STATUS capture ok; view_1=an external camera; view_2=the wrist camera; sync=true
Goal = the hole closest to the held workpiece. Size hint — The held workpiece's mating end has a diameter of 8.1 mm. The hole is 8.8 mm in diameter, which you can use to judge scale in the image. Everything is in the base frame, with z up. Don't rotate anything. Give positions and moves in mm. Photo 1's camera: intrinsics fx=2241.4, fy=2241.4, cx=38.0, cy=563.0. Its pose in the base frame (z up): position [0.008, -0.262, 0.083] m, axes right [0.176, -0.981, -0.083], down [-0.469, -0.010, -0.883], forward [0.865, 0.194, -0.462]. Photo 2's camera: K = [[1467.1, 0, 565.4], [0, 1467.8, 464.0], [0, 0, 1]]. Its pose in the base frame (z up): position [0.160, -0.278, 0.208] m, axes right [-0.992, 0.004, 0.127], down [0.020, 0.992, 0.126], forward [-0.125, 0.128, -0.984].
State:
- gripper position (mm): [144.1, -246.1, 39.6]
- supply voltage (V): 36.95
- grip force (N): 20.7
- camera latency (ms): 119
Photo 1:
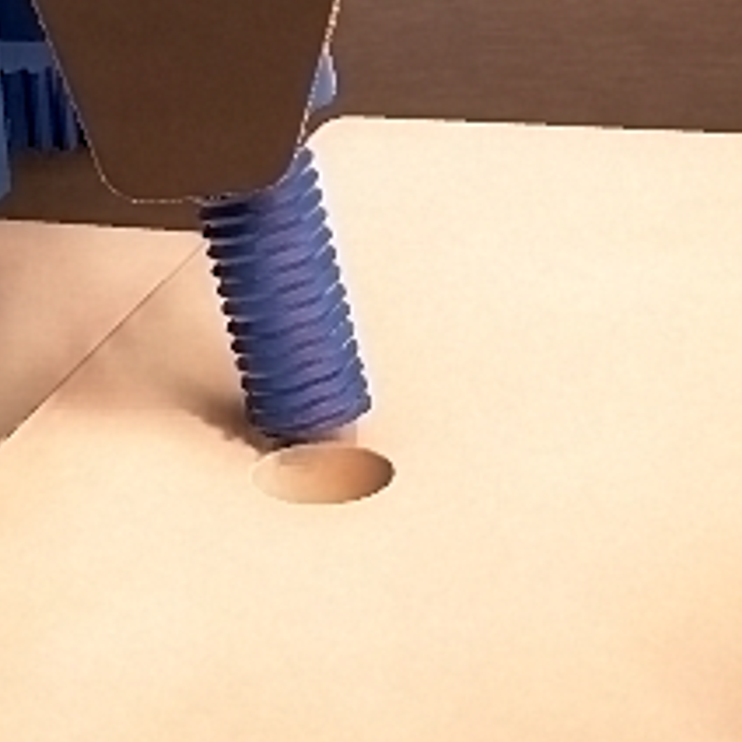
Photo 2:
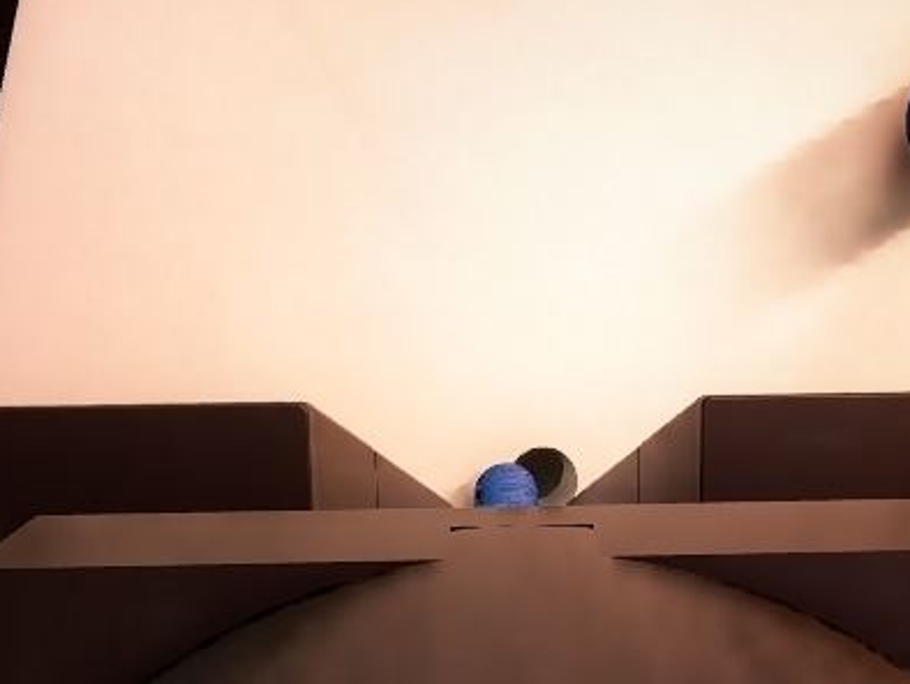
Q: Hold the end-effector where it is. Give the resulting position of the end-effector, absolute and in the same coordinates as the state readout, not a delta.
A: [144.1, -246.1, 39.6]
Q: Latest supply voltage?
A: 36.95 V
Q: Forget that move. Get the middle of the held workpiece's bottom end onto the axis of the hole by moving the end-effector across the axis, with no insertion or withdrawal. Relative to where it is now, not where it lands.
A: [-4.9, -1.0, 0.0]
